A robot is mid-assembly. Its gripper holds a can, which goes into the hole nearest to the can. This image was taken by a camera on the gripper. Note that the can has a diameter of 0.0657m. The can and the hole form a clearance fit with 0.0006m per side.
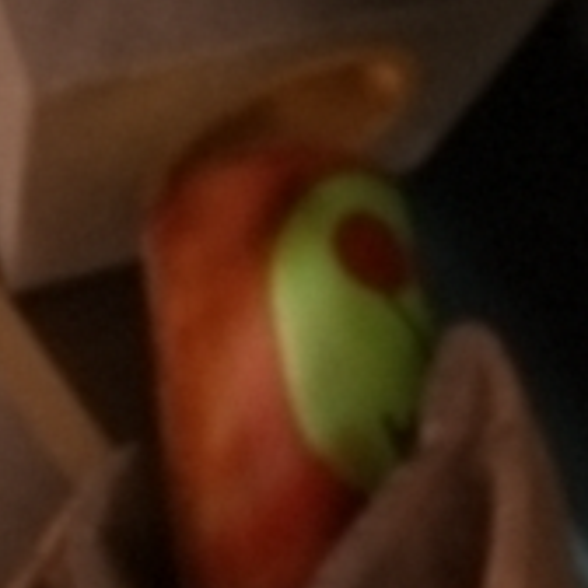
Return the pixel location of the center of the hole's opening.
x=285, y=142
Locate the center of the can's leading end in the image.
x=267, y=193
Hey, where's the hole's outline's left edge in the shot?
x=168, y=200
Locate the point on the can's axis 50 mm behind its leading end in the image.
x=301, y=372
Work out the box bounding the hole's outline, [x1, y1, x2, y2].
[163, 62, 399, 208]
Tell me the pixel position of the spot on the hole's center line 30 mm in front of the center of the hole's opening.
x=337, y=242
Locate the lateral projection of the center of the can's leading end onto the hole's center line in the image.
x=299, y=169
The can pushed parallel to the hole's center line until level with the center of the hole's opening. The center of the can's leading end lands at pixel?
x=253, y=165
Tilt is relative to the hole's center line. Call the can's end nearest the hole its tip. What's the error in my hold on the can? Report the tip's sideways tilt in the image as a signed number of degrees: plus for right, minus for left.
13°
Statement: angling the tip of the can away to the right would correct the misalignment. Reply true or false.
false
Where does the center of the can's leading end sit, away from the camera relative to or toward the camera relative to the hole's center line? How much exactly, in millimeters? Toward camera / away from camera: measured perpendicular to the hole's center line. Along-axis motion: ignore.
Can't tell exactly from this view: somewhere between 2.0 mm toward and 9.0 mm away. I'd look again from closer, or from another side.
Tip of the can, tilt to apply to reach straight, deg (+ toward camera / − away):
14°
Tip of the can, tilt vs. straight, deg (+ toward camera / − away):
-14°
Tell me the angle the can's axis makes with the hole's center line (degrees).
19°
